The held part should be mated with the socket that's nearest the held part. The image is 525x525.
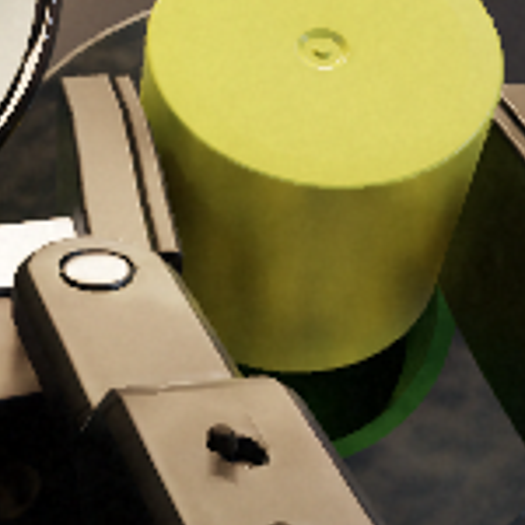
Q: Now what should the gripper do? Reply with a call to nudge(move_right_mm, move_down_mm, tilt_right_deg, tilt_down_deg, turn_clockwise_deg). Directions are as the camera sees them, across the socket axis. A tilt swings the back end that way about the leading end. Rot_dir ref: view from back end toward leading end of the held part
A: nudge(0.0, 2.3, -2, 20, 0)
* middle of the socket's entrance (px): (270, 287)
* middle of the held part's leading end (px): (280, 239)
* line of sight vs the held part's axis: 35.0 degrees
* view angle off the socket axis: 14.4 degrees

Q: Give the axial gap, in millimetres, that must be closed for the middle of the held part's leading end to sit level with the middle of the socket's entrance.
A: Can't tell exactly when looking along the axis: roughly 2 to 22 mm. A side view would settle it.
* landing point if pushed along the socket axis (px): (268, 265)
